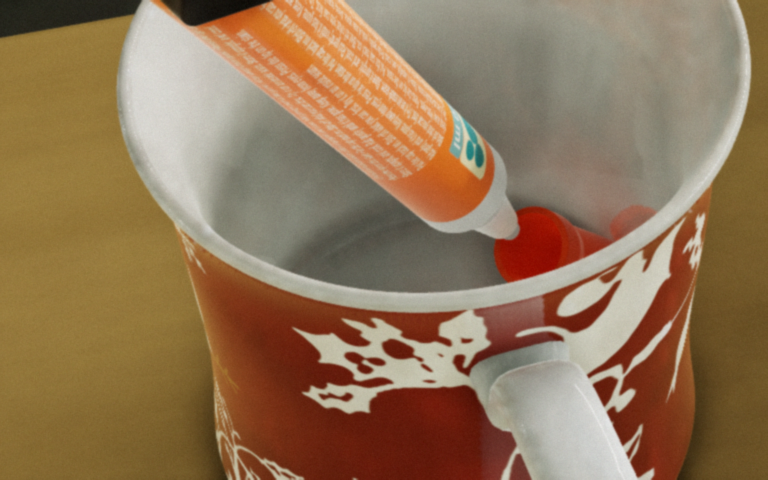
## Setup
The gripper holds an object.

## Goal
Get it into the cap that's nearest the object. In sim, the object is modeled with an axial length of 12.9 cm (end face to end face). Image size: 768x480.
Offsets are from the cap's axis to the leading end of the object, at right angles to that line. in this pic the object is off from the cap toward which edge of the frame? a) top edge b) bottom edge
a

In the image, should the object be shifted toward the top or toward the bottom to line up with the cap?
Toward the bottom

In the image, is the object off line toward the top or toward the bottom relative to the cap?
Toward the top

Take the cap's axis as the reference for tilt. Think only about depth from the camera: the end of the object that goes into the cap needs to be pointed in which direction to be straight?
Toward the camera

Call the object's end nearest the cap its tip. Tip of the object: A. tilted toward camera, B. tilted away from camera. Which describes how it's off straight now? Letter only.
B

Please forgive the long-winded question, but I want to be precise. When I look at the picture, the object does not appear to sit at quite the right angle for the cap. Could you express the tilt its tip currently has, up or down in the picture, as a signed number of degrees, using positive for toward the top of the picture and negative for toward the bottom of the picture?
-11°

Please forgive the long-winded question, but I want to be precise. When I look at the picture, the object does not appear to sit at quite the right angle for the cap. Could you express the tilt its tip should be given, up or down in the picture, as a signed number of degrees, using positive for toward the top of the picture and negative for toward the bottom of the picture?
+11°

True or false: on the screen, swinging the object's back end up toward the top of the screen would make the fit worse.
True

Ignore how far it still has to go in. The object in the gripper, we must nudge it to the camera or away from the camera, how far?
To the camera, 2.2 mm.

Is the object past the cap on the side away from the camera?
Yes

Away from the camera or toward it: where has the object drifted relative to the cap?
Away from it
